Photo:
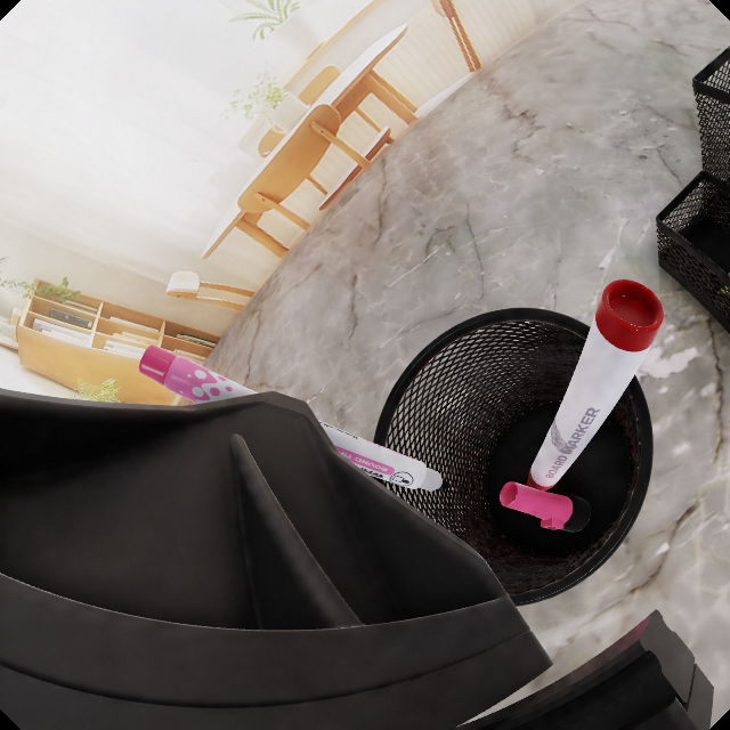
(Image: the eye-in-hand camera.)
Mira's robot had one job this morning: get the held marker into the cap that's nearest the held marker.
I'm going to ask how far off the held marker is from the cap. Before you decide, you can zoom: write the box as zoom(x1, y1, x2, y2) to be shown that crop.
zoom(410, 420, 590, 600)
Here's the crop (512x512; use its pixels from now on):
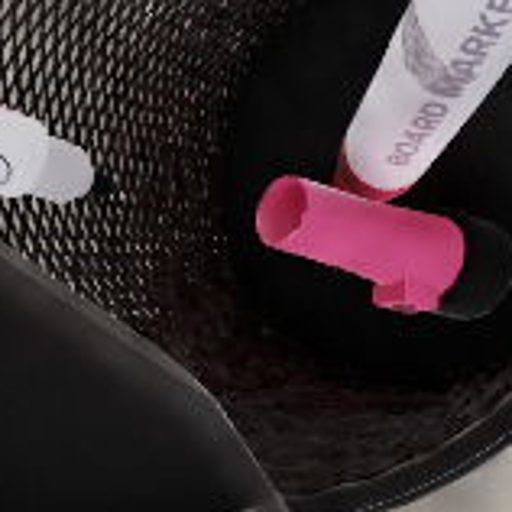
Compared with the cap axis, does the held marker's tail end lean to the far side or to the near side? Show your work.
If it were straight, the held marker would be seen about 58° from end-on
It's seen about 50° from end-on
Its tail end leans 58 - 50 = 8° to the near side, so its leading end points to the far side
So: near side
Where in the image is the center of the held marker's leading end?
(114, 190)
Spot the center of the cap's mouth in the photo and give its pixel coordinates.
(280, 210)
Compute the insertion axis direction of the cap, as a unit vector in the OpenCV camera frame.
[0.89, 0.41, 0.19]
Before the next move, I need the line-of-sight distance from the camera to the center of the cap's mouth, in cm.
14.4 cm
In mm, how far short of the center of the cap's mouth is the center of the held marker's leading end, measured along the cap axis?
28.0 mm
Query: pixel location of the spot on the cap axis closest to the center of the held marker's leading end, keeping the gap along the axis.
(125, 156)
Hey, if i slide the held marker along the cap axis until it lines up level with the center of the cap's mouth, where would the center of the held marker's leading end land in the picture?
(271, 241)
